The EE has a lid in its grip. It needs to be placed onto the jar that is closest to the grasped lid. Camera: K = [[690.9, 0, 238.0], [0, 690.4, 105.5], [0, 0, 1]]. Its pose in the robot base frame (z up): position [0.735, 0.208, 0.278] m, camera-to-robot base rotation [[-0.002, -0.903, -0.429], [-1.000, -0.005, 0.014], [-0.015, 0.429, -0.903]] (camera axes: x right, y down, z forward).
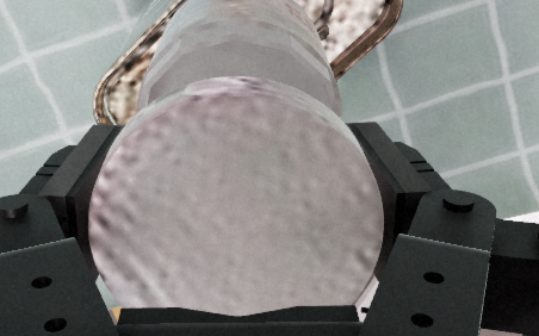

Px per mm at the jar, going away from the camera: 3.8
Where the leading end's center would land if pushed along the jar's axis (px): (238, 141)
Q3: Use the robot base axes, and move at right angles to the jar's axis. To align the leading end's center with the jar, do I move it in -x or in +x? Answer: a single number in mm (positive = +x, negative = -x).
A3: 2.1
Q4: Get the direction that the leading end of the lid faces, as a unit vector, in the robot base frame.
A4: [-0.10, 0.03, -0.99]
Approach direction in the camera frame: [0.02, -0.43, 0.90]
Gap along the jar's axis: 27.5 mm
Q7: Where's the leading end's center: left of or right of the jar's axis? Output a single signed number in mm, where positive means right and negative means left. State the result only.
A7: 0.0
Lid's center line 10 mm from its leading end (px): (236, 232)
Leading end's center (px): (235, 206)
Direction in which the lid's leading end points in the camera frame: [-0.01, -0.34, 0.94]
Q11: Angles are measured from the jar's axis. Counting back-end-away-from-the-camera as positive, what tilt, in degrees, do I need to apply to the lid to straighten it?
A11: 6 degrees
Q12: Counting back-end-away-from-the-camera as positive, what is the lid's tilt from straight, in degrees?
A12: -6 degrees
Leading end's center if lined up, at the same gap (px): (236, 197)
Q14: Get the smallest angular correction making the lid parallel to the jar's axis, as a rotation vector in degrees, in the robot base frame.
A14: [-2, -6, 0]
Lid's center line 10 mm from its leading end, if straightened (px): (234, 237)
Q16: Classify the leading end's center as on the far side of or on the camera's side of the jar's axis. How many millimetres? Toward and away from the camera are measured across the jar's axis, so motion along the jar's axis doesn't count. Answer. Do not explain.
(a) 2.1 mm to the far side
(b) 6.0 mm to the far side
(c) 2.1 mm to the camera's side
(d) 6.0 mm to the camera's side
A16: a
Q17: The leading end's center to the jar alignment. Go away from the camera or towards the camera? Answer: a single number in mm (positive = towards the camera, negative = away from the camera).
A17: 2.1
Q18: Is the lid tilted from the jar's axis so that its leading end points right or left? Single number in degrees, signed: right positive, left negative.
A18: -1
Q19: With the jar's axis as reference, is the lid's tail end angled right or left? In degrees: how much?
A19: Right, 1°
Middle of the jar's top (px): (238, 132)
